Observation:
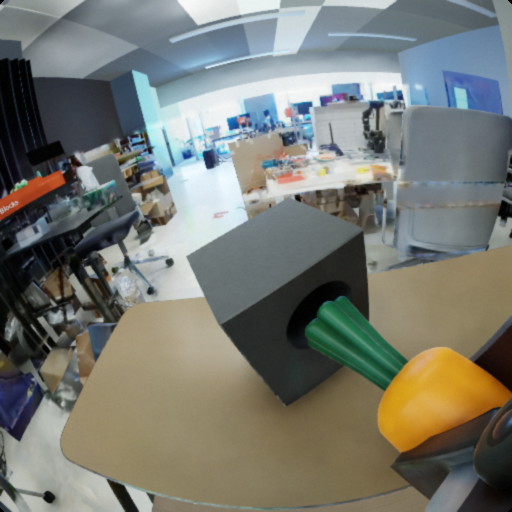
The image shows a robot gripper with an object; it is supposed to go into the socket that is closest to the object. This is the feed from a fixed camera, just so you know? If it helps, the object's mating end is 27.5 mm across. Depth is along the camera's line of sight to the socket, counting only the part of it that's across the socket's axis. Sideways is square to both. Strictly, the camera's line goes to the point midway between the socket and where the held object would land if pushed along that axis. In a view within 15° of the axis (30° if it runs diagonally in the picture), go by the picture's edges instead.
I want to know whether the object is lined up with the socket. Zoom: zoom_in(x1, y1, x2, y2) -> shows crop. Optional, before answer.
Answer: zoom_in(202, 202, 512, 512)
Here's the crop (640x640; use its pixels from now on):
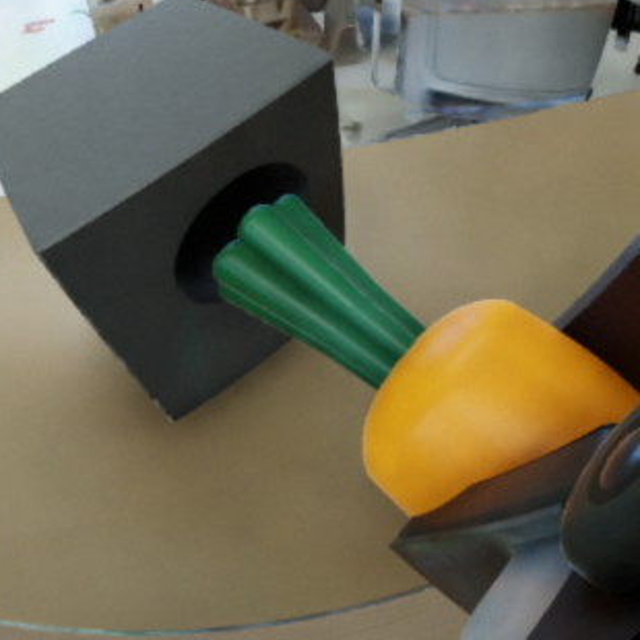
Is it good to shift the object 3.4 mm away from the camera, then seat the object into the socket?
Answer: No. Swing the object's rear end 4 deg down in the image and 6 deg toward the camera, pivoting on its leading end. Then make that move, and push it straight in.
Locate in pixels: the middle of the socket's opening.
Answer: (248, 238)
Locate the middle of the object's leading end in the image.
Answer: (251, 241)
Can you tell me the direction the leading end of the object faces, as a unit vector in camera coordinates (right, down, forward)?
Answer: [-0.53, -0.40, 0.74]
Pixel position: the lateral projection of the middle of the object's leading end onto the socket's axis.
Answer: (259, 249)
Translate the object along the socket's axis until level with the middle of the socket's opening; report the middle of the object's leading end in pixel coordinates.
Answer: (240, 230)
